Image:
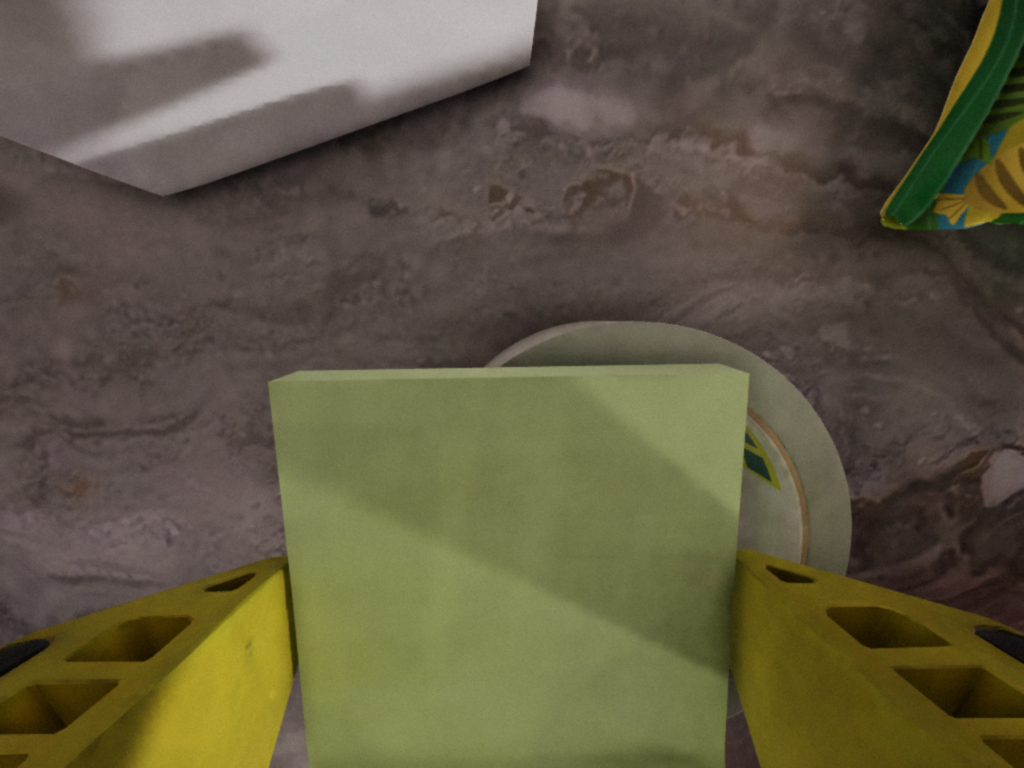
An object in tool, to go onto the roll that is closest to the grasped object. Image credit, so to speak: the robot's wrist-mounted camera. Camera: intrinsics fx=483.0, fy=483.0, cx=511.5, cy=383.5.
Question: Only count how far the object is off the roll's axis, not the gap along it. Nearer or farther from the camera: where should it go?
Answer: farther
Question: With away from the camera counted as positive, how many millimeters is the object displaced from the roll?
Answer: -11.1 mm
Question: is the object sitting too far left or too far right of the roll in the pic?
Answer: too far left
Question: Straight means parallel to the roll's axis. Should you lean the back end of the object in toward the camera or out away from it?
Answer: toward
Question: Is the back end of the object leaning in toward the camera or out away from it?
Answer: away
